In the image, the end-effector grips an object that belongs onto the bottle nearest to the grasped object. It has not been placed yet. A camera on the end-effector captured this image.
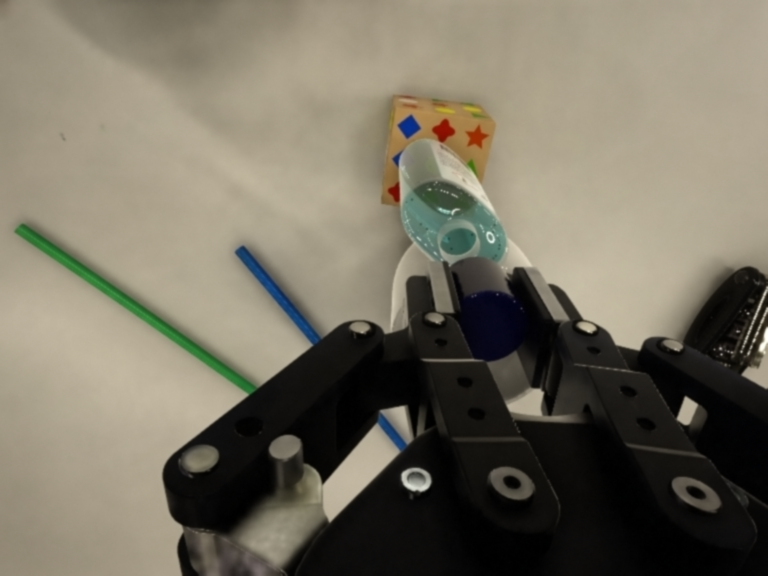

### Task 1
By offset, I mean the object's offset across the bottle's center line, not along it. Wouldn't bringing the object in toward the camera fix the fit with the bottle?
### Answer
Yes
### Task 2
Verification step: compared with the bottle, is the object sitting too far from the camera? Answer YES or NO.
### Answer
YES
